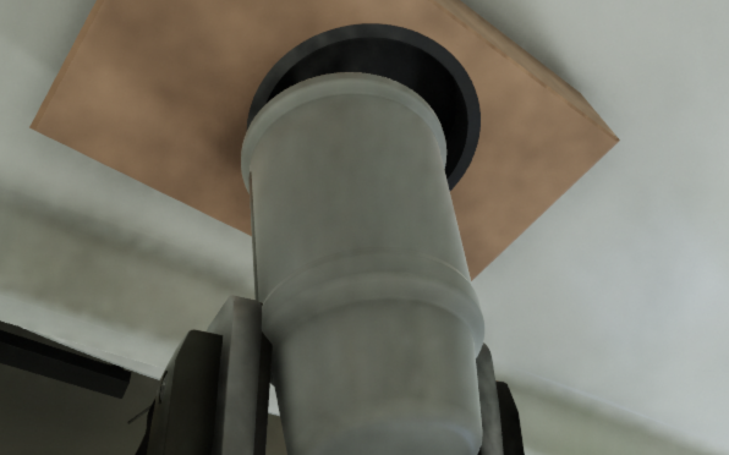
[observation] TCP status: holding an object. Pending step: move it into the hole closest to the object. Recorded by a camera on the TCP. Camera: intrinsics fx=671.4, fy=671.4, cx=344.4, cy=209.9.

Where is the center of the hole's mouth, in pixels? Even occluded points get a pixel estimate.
(365, 137)
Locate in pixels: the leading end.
(343, 157)
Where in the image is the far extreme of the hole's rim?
(380, 218)
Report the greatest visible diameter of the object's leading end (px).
203
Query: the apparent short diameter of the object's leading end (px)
157
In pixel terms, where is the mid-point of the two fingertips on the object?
(348, 327)
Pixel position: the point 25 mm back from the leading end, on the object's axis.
(355, 238)
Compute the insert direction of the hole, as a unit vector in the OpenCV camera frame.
[-0.09, -0.59, 0.80]
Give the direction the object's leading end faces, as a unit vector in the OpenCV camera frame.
[-0.09, -0.69, 0.72]
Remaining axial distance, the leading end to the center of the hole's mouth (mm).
7.8 mm
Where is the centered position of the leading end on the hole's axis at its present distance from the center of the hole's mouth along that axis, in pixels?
(369, 154)
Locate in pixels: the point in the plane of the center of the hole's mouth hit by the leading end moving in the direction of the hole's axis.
(340, 139)
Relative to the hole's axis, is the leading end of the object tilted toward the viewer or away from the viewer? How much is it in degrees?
7.8° toward
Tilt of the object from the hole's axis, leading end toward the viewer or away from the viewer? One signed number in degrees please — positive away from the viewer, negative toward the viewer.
-7.8
